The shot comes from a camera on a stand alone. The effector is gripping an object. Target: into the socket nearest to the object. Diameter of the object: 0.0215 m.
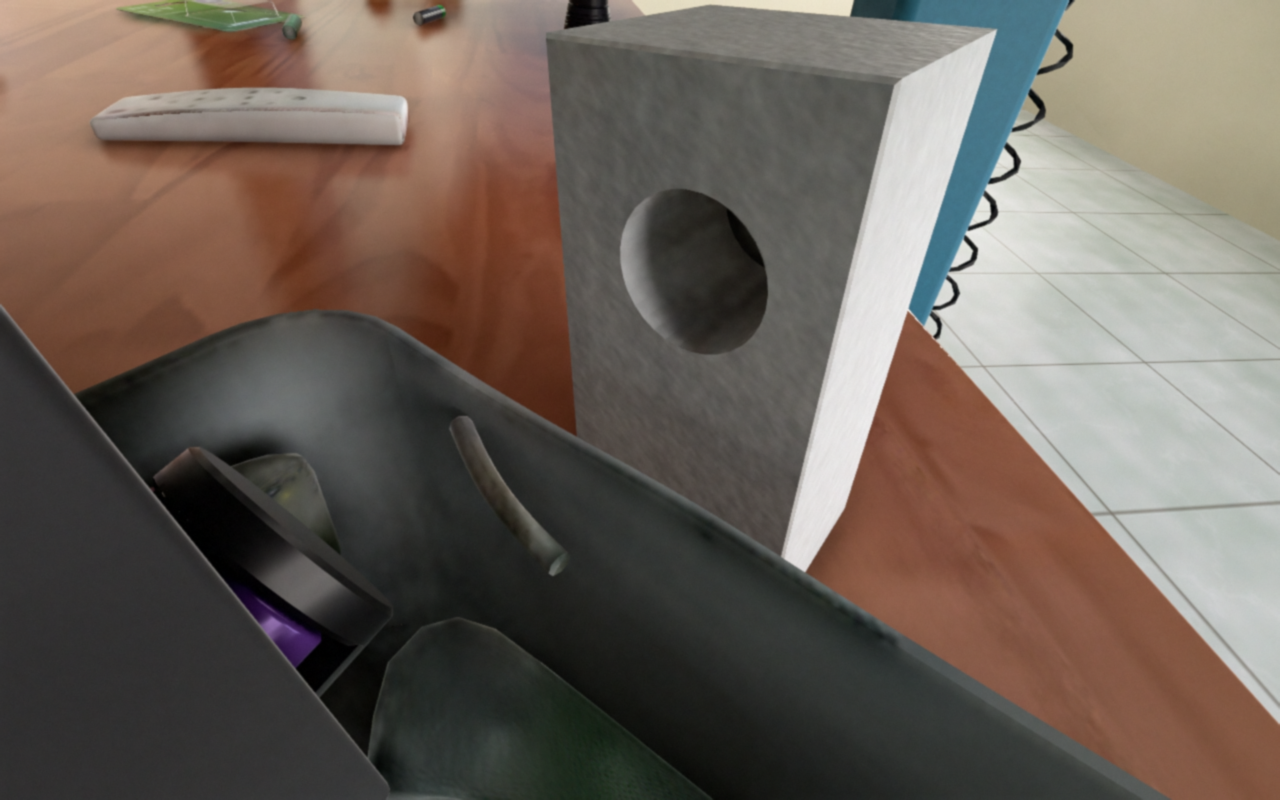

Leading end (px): (301, 530)
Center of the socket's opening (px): (688, 277)
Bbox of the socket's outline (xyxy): [620, 189, 768, 354]
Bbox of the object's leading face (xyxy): [193, 443, 396, 611]
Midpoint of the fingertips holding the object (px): (133, 773)
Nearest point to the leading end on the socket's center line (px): (315, 534)
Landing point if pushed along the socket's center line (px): (670, 281)

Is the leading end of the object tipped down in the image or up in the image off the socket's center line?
Up

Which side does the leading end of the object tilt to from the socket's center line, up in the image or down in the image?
Up

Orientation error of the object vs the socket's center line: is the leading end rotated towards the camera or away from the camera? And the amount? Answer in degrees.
13° towards

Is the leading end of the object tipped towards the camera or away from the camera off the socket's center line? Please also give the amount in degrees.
13° towards

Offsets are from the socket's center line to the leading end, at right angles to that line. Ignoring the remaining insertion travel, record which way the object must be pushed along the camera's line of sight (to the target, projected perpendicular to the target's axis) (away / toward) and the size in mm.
Toward, 3 mm

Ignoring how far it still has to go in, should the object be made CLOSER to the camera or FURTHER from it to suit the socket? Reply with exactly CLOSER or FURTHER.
CLOSER
